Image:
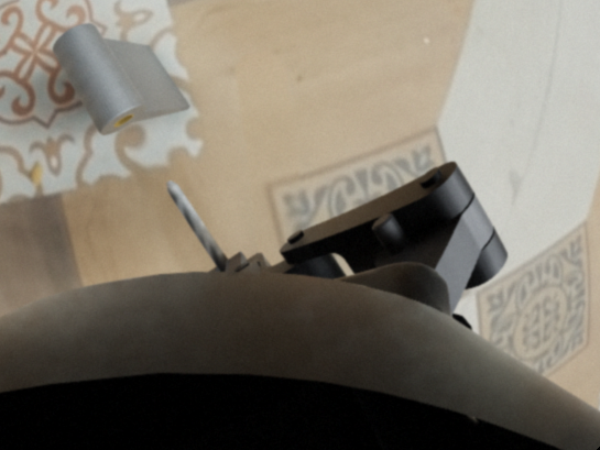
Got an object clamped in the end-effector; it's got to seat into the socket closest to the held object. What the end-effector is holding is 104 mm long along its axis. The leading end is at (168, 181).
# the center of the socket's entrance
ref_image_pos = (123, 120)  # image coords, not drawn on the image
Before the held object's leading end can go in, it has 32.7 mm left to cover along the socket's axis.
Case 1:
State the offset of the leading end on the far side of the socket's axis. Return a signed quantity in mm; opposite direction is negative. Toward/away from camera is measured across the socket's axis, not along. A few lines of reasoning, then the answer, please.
Leading end at (168, 181), socket at (123, 120)
Gap along the axis ≈ 32.7 mm
Pushed straight in, it lands at (128, 117)
Its miss has a component of 0.3 px nearer to the camera
Scale that way ≈ 0.56 px/mm
Offset = 0.3 / 0.56 = 0.5 mm
Answer: -0.5

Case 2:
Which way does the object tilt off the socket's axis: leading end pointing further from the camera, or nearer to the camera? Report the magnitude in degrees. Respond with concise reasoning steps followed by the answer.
If it were straight, the object would be seen about 87° from end-on
It's seen about 81° from end-on
Its rear end leans 87 - 81 = 6° nearer to the camera, so its leading end points further from the camera
Answer: Further, 6°

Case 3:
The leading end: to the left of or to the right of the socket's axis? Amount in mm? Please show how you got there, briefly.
Leading end at (168, 181), socket at (123, 120)
Gap along the axis ≈ 32.7 mm
Pushed straight in, it lands at (128, 117)
Its miss has a component of 5.1 px to the right
Scale that way ≈ 2.3 px/mm
Offset = 5.1 / 2.3 = 2.2 mm
Answer: Right, 2.2 mm
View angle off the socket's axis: 76°
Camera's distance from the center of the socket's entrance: 17.6 cm
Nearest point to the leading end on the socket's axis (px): (164, 184)
